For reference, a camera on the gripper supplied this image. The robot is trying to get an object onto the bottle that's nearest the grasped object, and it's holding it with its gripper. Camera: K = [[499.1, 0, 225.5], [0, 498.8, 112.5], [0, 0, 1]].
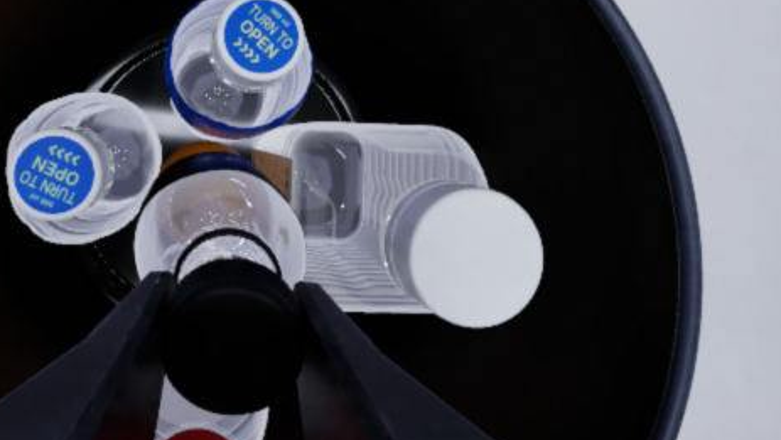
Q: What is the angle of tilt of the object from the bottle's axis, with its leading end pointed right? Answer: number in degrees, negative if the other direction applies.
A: 6
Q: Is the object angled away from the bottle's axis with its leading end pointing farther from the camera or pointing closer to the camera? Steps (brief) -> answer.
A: Leading end at (232, 320)
10 mm back along its center line: (232, 348)
If it were straight, that would be at (235, 338)
The difference has a component of 9.5 px farther from the camera
At about 4.97 px/mm, that's 9.5 / 4.97 = 1.9 mm
Its back end leans asin(1.9 / 10) = 11° that way, so its leading end points closer to the camera
=> closer
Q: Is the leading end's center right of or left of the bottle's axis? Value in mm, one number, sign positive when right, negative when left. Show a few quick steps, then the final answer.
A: Leading end at (232, 320), bottle at (230, 298)
Gap along the axis ≈ 15.7 mm
Pushed straight on, it lands at (228, 298)
Its miss has a component of 2.0 px left
Scale that way ≈ 3.93 px/mm
Offset = 2.0 / 3.93 = 0.5 mm
=> -0.5
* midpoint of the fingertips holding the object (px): (233, 270)
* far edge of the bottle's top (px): (239, 346)
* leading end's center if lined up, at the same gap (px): (234, 320)
